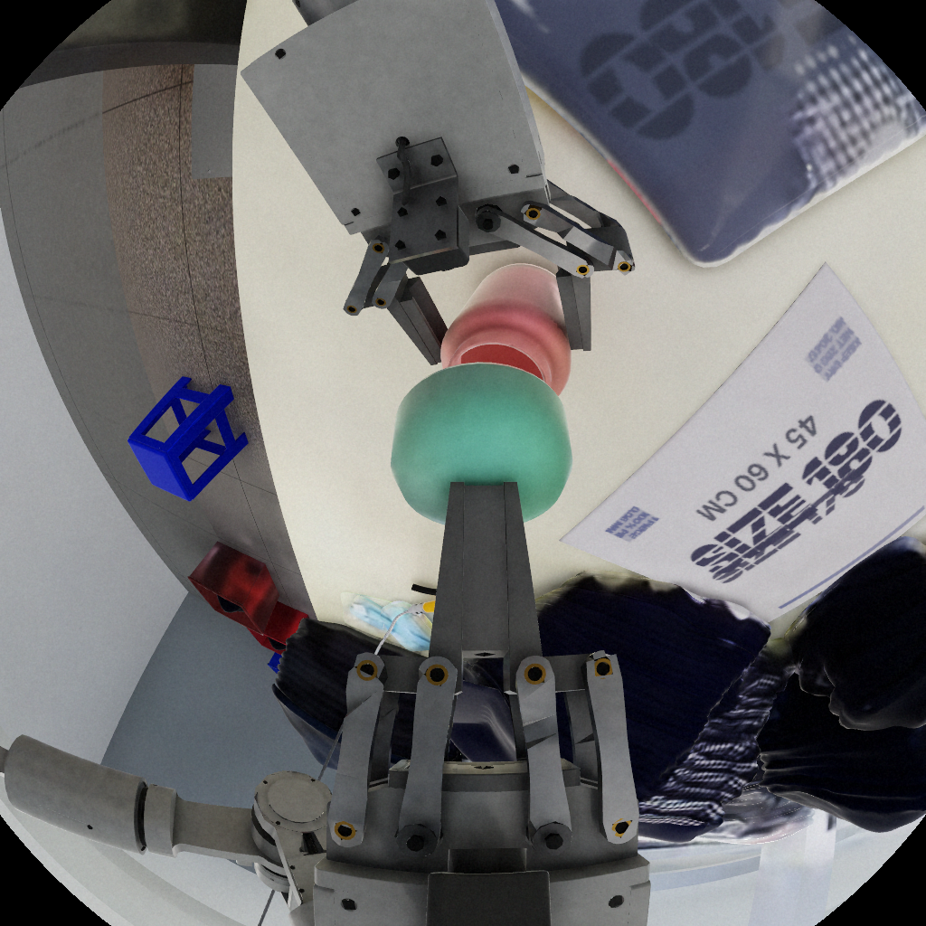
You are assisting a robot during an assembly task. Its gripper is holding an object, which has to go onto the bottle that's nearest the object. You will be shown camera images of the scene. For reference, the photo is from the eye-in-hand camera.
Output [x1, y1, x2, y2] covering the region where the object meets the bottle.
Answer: [360, 280, 630, 550]
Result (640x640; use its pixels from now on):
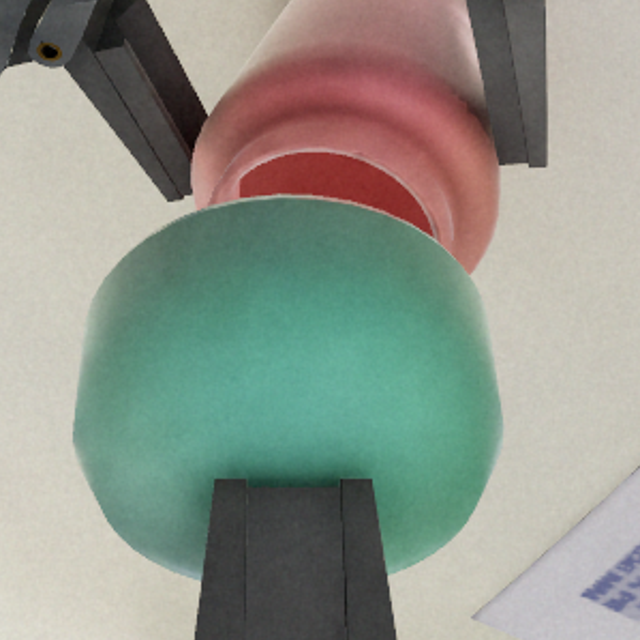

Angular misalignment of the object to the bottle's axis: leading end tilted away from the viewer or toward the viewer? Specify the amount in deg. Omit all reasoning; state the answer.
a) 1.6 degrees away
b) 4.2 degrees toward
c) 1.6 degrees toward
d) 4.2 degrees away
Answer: b

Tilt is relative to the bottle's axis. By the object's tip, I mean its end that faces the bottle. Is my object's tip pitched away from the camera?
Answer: No.

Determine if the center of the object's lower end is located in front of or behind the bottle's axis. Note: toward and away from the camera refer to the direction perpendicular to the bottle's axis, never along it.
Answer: in front

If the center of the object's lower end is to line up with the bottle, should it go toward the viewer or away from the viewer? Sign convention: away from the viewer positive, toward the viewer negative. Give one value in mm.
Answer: 8.8

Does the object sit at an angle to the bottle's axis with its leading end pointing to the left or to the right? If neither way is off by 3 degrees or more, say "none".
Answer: left

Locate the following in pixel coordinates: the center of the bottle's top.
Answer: (324, 249)

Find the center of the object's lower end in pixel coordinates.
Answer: (286, 345)

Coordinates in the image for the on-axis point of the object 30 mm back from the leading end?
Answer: (288, 477)

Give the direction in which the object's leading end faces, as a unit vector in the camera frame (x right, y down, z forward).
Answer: [0.02, -0.78, 0.63]

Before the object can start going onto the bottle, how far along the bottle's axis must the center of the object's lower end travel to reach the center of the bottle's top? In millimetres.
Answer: 47.1 mm

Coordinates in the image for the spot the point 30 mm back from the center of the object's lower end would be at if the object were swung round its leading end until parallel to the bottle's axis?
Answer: (247, 458)

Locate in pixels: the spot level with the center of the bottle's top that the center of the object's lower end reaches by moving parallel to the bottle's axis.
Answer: (330, 216)
